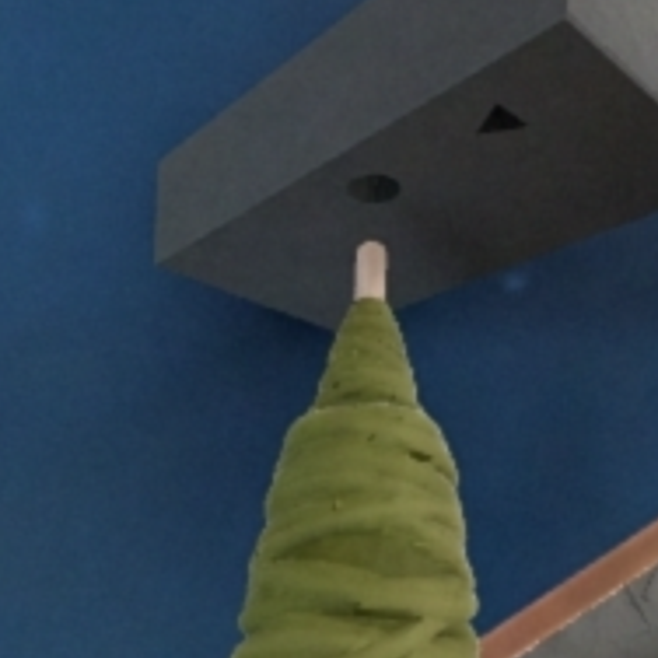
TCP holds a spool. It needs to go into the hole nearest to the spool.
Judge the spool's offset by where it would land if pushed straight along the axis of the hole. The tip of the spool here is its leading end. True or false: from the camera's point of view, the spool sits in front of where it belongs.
True

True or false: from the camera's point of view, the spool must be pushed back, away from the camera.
True

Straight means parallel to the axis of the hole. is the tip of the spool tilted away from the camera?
yes
